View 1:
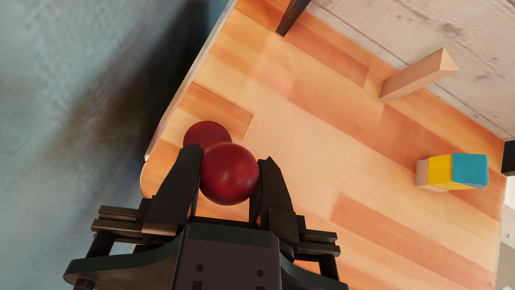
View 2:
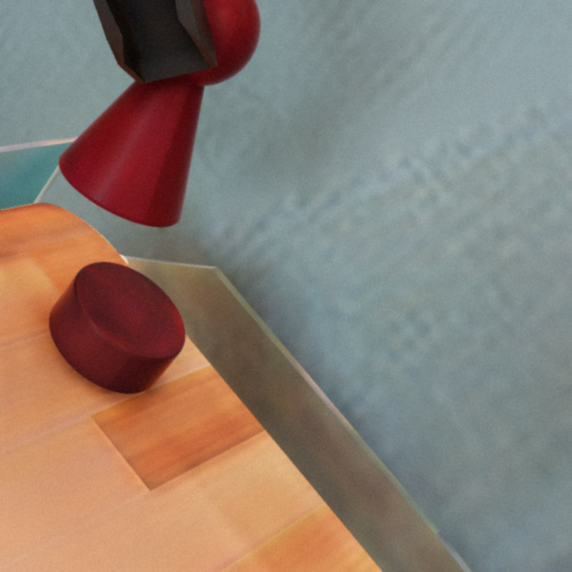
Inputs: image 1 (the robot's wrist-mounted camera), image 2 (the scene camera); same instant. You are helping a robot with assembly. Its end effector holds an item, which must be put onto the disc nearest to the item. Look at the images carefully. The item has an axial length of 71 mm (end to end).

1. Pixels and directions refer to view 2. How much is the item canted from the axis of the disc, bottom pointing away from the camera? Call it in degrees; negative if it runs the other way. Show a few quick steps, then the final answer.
If it were straight, the item would be seen about 59° from end-on
It's seen about 69° from end-on
Its top leans 69 - 59 = 10° away from the camera, so its bottom points towards the camera
Answer: -10
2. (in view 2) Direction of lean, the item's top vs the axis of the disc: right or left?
left
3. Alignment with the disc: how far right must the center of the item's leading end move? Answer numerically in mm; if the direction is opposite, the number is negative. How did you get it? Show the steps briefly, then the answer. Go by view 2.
Bottom at (118, 191), disc at (132, 308)
Gap along the axis ≈ 34.6 mm
Pushed straight on, it lands at (60, 269)
Its miss has a component of 80.8 px left
Scale that way ≈ 3.28 px/mm
Offset = 80.8 / 3.28 = 24.6 mm
Answer: +24.6
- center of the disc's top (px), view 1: (208, 144)
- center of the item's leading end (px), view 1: (224, 170)
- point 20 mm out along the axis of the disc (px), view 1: (213, 139)
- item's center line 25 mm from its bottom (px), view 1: (226, 171)
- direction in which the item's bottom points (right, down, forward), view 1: [-0.15, 0.05, 0.99]
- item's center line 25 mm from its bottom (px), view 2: (157, 117)
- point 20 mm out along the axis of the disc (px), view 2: (166, 266)
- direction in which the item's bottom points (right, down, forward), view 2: [-0.48, 0.81, 0.35]
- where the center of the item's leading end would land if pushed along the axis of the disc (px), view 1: (215, 175)
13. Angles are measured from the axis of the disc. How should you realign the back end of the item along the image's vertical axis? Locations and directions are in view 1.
Tilt it up
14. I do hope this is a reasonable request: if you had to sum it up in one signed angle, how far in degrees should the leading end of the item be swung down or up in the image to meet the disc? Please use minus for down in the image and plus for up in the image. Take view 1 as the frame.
-9°
